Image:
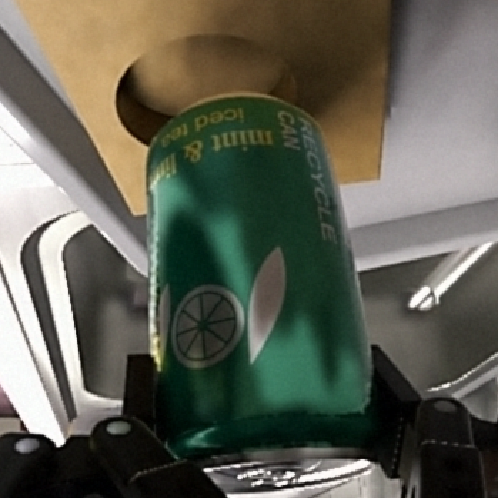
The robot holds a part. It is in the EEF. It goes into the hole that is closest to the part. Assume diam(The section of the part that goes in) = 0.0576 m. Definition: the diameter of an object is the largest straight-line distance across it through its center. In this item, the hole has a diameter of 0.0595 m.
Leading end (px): (235, 141)
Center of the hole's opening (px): (206, 102)
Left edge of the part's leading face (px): (161, 149)
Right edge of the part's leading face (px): (307, 134)
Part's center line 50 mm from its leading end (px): (252, 280)
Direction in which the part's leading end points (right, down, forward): [-0.03, -0.92, 0.40]
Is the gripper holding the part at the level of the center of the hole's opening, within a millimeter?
No
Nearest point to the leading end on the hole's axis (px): (209, 134)
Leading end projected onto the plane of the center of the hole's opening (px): (230, 109)
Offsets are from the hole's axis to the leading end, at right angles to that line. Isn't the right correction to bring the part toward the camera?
Yes
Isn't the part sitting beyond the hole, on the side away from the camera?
Yes
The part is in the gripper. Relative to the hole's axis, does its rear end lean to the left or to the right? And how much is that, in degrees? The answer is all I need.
0 degrees
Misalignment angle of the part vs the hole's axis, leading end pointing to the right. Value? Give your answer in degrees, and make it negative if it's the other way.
0
